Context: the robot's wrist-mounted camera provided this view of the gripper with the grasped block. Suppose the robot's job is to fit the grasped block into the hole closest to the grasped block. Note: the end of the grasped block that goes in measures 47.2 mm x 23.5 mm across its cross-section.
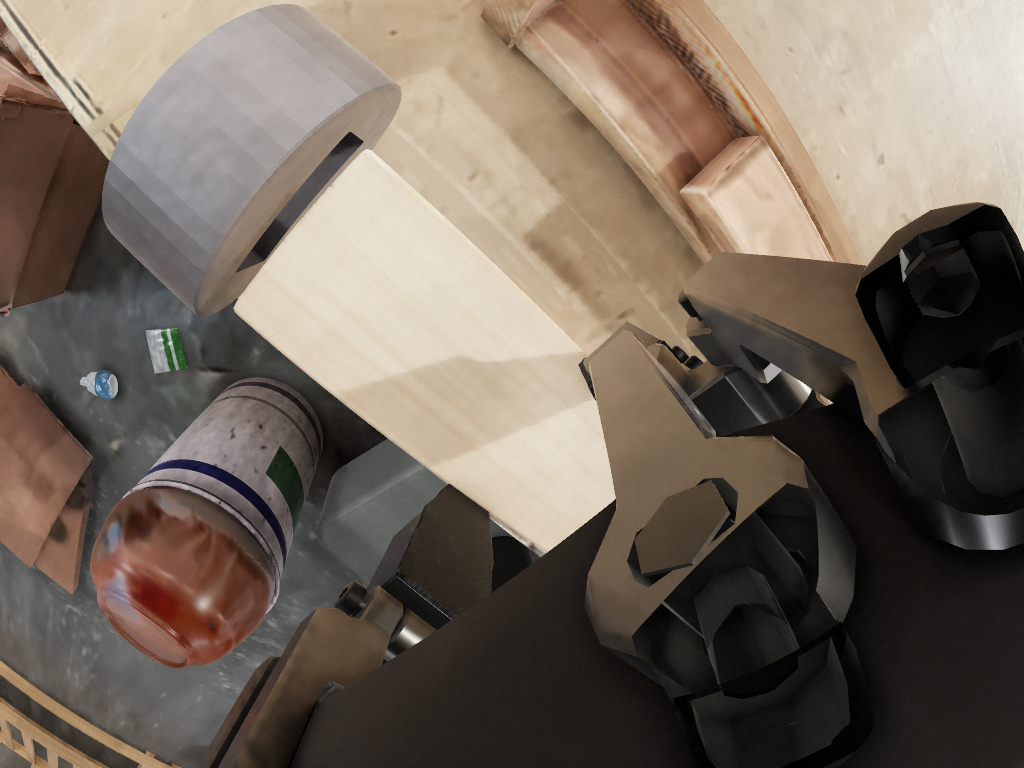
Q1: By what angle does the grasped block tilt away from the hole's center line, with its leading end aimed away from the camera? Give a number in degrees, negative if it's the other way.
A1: 1

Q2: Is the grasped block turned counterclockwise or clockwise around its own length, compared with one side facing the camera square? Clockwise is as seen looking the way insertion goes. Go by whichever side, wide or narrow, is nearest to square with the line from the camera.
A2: Counterclockwise

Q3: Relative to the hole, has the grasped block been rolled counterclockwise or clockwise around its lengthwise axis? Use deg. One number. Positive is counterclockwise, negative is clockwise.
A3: -7

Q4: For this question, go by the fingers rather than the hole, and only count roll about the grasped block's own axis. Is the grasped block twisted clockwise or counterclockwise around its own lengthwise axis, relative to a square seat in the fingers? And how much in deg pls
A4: Clockwise, 8°

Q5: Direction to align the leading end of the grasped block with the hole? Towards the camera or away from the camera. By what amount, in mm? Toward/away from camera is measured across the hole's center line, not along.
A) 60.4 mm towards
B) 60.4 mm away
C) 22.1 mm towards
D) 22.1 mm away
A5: D

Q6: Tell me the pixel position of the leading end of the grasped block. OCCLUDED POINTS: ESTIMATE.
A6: [303, 228]

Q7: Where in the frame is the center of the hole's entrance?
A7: [300, 202]

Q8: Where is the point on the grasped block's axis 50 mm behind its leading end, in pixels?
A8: [453, 359]

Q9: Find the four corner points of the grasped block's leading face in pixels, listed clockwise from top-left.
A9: [366, 145], [372, 162], [258, 297], [229, 309]

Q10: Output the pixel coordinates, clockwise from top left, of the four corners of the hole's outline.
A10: [349, 130], [364, 141], [264, 260], [234, 273]

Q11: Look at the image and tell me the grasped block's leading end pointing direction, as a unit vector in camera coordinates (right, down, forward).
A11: [-0.70, -0.62, -0.35]

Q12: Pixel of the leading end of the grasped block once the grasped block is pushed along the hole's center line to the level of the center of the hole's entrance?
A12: [275, 203]

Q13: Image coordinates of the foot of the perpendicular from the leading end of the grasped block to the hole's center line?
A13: [324, 223]

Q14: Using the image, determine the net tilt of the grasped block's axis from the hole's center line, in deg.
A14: 1°
